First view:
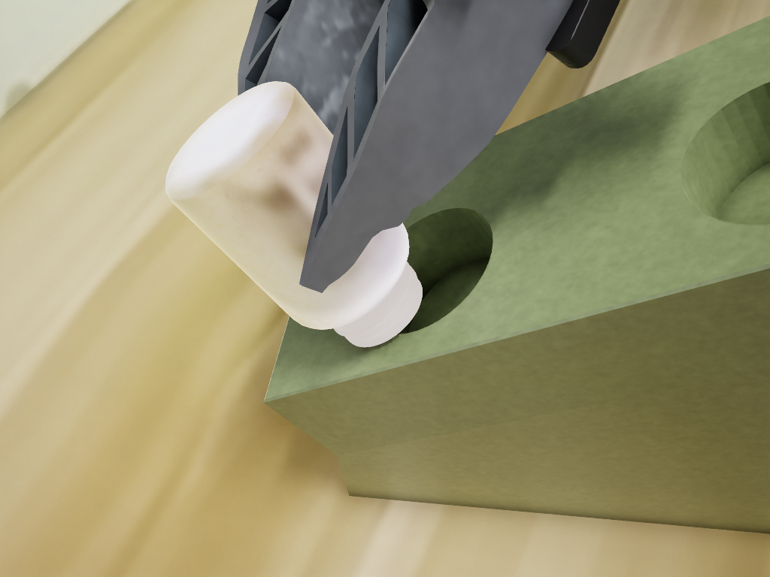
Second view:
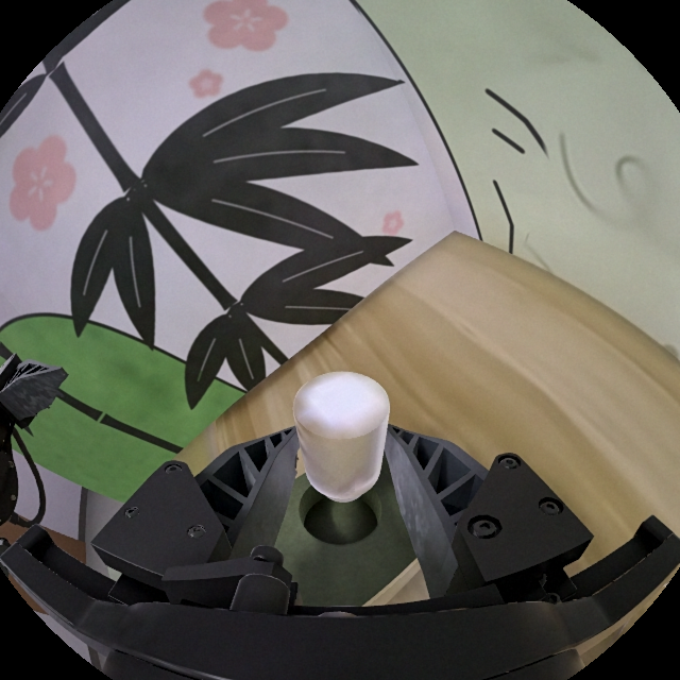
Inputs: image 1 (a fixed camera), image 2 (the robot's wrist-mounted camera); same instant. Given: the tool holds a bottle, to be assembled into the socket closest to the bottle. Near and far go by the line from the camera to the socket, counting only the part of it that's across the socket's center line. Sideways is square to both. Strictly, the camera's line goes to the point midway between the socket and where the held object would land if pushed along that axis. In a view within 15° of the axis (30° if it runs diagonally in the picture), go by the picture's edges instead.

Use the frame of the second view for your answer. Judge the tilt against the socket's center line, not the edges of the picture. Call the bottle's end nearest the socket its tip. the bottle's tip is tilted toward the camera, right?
no

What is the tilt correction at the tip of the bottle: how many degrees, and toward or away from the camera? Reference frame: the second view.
3° toward the camera

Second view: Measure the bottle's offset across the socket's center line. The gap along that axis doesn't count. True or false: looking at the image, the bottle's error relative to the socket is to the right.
True

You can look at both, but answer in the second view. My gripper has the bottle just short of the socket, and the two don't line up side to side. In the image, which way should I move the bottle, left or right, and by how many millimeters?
Left, 2 mm

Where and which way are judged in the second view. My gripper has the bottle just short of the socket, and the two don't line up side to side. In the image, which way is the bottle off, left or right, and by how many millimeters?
Right, 2 mm

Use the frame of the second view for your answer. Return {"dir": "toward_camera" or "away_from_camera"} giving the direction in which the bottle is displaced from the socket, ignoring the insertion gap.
{"dir": "away_from_camera"}
